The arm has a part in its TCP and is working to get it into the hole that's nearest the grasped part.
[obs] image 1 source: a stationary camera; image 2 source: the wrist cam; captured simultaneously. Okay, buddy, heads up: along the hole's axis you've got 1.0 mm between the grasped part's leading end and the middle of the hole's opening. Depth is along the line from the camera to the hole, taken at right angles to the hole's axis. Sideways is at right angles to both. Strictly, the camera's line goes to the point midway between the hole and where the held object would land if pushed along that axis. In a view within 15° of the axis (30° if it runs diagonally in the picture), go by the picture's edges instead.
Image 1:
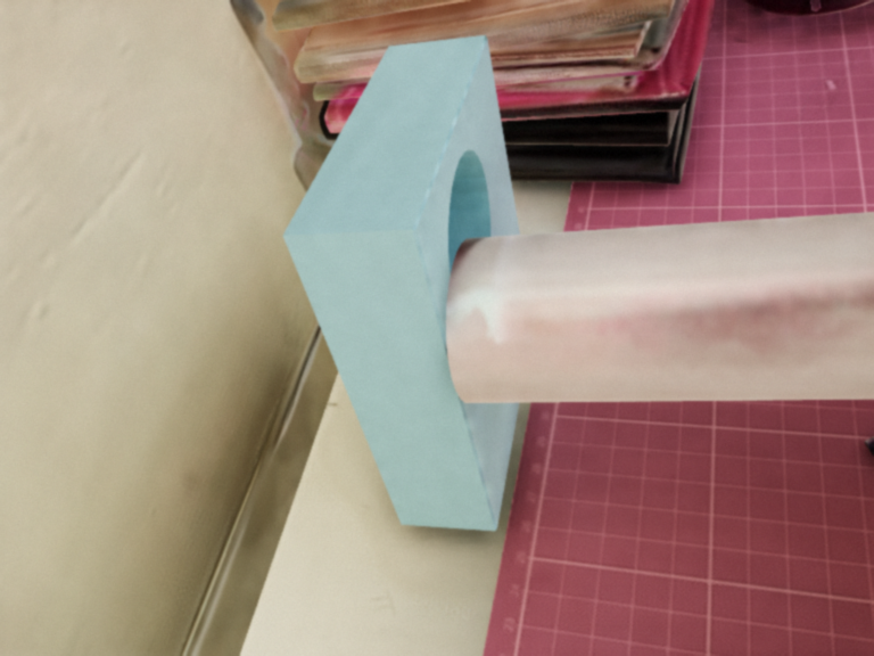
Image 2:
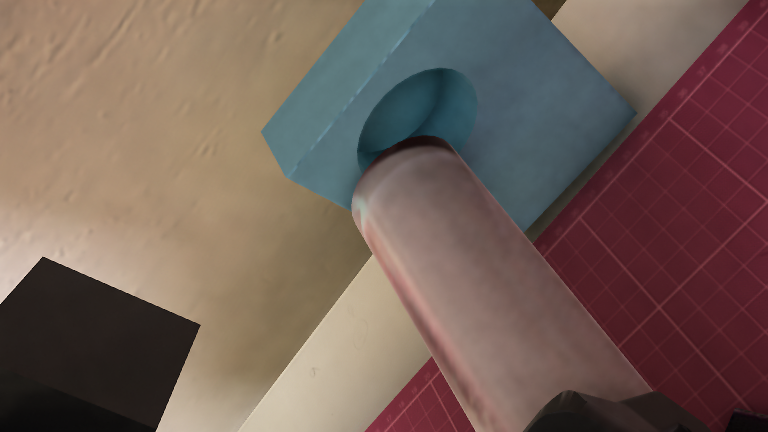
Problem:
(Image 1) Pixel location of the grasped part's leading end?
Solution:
(470, 319)

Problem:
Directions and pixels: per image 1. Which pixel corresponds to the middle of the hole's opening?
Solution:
(471, 236)

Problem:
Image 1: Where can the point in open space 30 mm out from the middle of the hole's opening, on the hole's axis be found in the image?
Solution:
(588, 232)

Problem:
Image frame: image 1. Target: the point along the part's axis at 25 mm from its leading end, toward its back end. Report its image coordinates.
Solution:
(569, 315)

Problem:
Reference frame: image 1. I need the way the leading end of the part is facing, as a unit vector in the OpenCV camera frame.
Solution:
[-0.95, 0.03, 0.32]

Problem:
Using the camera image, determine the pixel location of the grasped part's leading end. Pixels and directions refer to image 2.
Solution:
(405, 188)

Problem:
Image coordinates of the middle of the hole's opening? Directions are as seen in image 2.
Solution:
(418, 132)

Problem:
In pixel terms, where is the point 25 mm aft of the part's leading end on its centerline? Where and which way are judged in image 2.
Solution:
(434, 230)

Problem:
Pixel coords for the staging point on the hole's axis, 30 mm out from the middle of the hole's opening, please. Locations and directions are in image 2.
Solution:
(460, 182)

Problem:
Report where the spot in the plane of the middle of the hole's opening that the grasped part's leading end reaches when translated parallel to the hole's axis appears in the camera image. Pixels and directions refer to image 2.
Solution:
(404, 186)

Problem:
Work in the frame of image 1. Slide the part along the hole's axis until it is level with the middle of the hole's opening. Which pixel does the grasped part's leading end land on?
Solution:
(466, 319)

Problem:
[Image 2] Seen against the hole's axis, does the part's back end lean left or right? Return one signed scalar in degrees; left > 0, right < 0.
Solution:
1

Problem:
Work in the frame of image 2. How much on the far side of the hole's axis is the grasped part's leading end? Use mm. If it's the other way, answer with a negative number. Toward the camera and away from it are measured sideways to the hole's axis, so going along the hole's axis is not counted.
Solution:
16

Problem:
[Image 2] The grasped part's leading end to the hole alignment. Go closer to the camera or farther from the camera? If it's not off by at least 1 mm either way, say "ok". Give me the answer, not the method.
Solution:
closer

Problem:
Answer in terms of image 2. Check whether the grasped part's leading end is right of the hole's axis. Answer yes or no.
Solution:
no

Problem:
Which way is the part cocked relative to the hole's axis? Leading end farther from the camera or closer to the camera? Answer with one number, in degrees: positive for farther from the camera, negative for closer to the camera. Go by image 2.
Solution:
2
